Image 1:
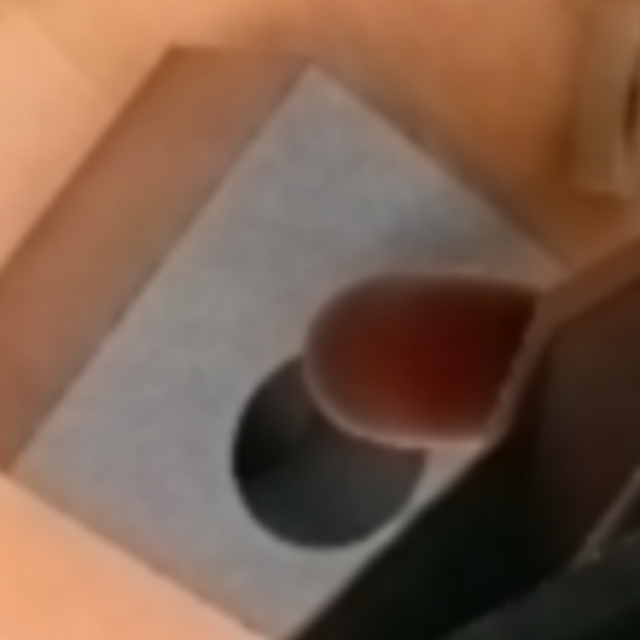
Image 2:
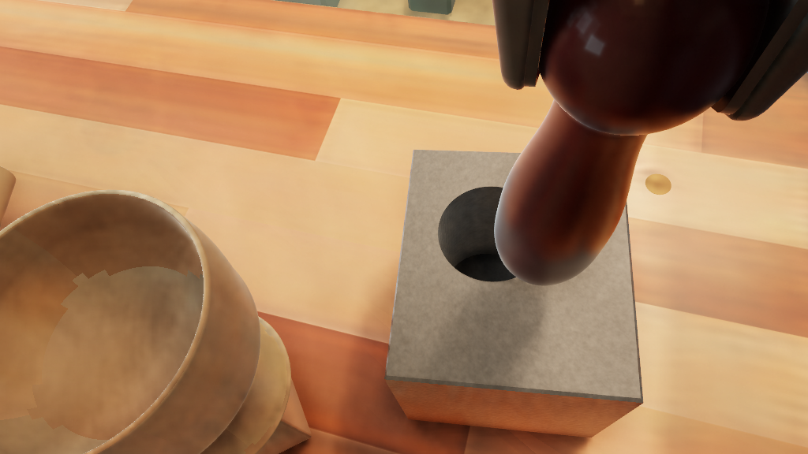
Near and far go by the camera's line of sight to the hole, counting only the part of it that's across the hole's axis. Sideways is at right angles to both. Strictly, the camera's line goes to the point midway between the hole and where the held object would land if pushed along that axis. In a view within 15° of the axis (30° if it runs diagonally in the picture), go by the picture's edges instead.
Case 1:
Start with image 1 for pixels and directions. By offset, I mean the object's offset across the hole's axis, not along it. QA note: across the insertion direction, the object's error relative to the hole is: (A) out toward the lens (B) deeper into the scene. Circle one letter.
A
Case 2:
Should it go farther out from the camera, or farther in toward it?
Farther out from the camera, 7 mm.
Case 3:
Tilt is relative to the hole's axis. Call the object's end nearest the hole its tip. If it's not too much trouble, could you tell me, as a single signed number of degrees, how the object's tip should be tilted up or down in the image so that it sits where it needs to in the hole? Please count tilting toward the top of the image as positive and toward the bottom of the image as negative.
+9°
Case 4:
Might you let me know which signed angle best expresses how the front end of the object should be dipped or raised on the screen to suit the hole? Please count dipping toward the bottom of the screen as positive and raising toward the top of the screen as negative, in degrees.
-9°
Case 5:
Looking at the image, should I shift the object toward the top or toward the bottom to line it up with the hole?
Shift it toward the bottom of the image.
